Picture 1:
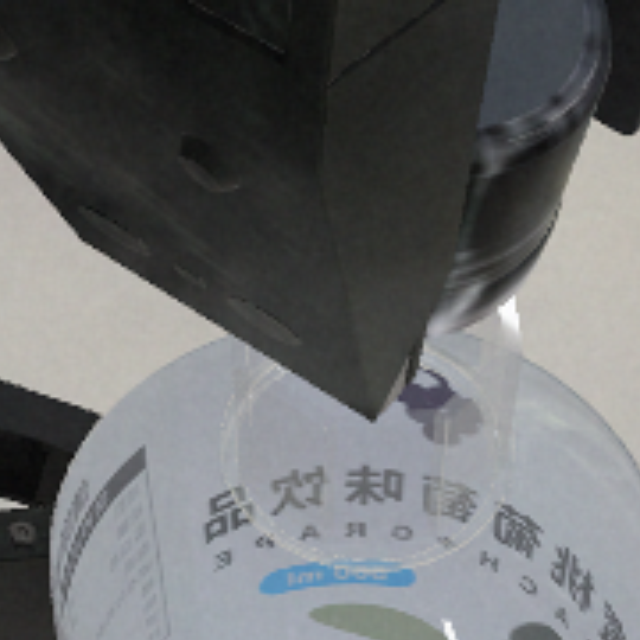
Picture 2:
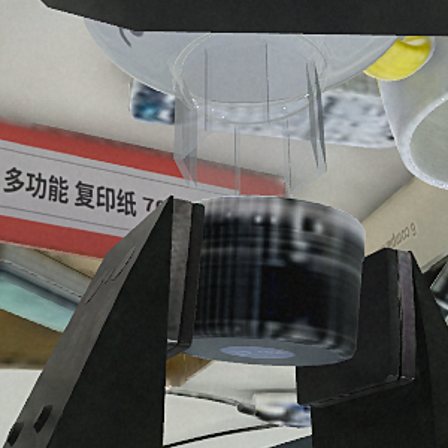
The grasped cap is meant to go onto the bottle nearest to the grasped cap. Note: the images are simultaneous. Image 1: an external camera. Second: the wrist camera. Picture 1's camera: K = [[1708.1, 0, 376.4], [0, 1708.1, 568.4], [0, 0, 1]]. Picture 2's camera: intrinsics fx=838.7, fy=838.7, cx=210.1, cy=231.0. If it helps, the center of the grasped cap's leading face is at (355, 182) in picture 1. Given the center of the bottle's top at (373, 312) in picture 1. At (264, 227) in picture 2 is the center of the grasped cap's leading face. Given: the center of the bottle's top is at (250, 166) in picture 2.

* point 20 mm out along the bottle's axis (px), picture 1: (378, 131)
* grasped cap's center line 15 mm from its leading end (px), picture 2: (259, 319)
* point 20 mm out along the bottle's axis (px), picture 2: (253, 272)
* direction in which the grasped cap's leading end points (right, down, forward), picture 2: [0.08, -0.96, 0.29]
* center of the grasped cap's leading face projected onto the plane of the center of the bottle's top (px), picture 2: (262, 159)
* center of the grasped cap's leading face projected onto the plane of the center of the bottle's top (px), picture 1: (353, 294)
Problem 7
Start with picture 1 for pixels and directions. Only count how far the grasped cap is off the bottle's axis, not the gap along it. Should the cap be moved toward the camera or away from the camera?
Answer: toward the camera
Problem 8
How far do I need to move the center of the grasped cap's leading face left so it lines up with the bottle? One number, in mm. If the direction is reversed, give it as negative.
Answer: -1.7
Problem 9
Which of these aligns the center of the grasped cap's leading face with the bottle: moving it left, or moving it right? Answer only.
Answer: right
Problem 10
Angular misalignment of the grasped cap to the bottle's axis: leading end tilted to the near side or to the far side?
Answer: far side
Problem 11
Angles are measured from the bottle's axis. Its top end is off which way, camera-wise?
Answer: Toward the camera.
